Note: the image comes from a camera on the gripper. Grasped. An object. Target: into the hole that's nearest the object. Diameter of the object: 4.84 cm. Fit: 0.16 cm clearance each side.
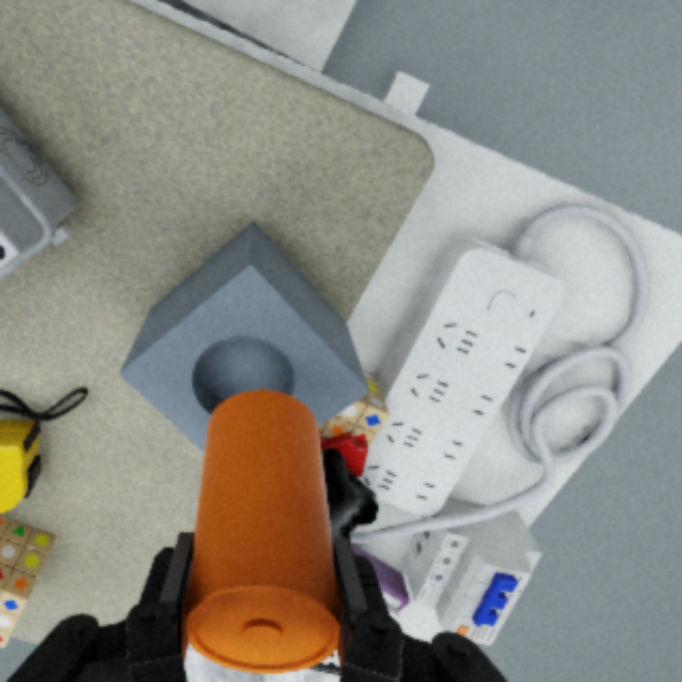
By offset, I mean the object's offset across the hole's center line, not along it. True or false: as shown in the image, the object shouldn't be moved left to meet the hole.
False
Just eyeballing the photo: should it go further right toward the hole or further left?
It should go further left.
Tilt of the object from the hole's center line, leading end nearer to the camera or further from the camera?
nearer
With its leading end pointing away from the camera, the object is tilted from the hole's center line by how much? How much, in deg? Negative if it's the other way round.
-9
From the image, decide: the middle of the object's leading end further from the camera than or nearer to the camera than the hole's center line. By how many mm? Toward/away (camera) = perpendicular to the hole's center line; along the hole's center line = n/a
nearer, 0.2 mm
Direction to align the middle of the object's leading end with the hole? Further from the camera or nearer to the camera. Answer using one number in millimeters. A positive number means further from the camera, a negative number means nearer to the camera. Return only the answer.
0.2
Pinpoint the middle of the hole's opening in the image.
(243, 382)
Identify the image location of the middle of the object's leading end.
(262, 430)
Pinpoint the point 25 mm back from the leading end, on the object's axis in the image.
(262, 478)
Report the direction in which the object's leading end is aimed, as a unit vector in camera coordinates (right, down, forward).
[0.05, -0.48, 0.88]
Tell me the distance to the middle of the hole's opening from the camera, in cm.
26.9 cm
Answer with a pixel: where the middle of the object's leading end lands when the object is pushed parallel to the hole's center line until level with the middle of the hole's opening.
(262, 383)
